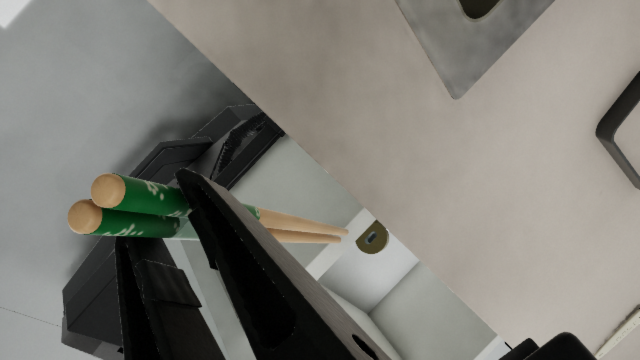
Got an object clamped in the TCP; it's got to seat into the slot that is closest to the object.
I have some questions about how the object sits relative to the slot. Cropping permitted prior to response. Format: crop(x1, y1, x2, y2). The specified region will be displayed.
crop(300, 160, 400, 260)
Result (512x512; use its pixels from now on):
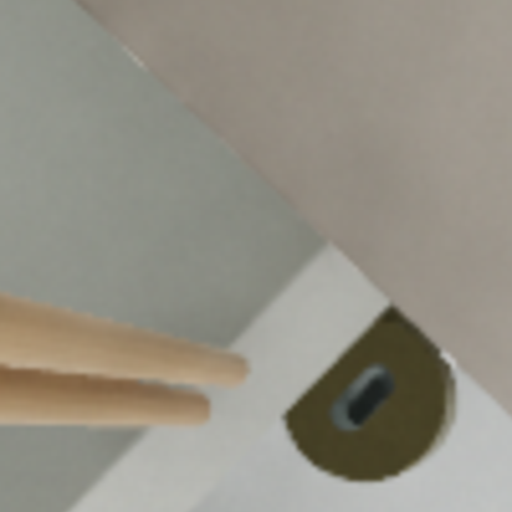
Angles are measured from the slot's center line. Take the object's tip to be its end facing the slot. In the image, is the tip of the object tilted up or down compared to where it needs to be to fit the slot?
down
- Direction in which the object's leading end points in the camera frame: [0.25, 0.14, 0.96]
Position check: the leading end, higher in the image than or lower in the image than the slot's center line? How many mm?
2 mm higher
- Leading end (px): x=214, y=389
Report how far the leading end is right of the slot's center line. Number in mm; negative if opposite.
-8
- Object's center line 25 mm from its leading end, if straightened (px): x=184, y=389
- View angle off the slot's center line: 5.1 degrees
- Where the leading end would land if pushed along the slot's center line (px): x=318, y=390
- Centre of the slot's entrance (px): x=362, y=398
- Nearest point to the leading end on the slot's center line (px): x=275, y=401
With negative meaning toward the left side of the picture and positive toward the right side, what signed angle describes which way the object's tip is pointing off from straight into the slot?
+3.1°
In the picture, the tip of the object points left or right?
right
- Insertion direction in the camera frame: [0.19, 0.12, 0.97]
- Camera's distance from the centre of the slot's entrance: 45.2 cm
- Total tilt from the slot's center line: 3.5 degrees
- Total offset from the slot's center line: 8 mm
